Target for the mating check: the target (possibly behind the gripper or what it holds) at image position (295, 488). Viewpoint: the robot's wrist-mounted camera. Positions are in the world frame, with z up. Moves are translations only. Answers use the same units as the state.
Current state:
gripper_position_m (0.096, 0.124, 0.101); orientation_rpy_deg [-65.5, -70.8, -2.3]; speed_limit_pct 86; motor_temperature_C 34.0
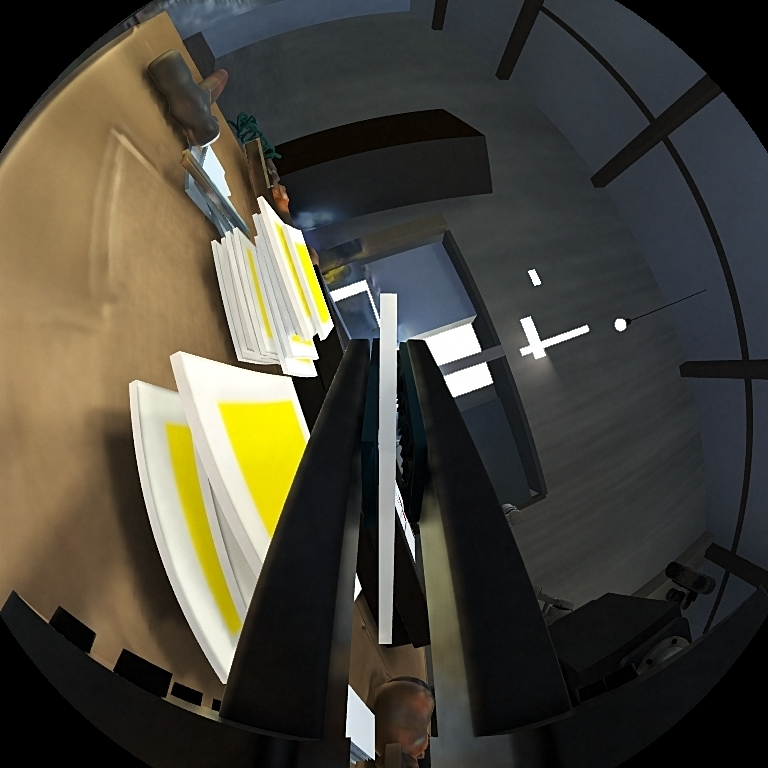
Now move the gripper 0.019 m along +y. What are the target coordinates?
(0.096, 0.143, 0.101)
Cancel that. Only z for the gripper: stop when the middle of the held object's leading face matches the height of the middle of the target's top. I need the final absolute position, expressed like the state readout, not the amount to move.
(0.096, 0.124, 0.062)
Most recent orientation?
[-65.5, -70.8, -2.3]
